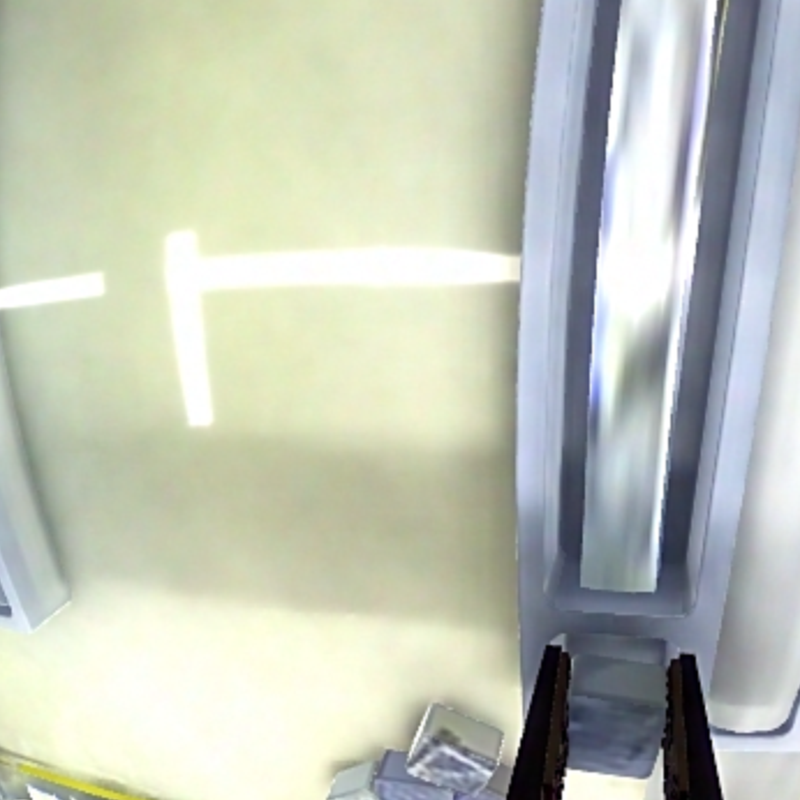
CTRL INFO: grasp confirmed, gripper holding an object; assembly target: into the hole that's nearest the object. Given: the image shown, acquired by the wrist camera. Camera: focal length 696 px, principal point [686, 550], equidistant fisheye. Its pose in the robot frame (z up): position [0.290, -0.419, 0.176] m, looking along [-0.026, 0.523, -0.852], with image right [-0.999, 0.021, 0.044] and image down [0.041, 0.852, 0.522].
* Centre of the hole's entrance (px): [613, 684]
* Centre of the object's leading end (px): [614, 695]
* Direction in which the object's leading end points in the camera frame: [-0.04, -0.56, 0.83]
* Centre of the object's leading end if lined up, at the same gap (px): [612, 695]
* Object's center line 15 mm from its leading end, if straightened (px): [612, 733]
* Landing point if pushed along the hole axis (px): [614, 684]

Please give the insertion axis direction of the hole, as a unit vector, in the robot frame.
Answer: [0.00, 0.00, -1.00]

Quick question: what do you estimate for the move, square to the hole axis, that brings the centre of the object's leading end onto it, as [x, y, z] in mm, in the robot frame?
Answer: [0.5, 0.1, 0.0]

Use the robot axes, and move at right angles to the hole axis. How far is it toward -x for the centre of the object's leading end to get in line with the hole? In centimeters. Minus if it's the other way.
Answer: -0.05

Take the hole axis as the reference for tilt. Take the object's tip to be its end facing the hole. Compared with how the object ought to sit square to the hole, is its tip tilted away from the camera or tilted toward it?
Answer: Toward it

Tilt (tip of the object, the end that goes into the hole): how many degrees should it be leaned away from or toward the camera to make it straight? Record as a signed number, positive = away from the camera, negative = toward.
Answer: 3°

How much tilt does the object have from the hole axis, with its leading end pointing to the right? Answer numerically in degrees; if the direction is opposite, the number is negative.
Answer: 0

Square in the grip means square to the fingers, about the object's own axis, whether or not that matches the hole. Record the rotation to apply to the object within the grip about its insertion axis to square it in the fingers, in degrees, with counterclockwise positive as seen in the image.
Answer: +7°
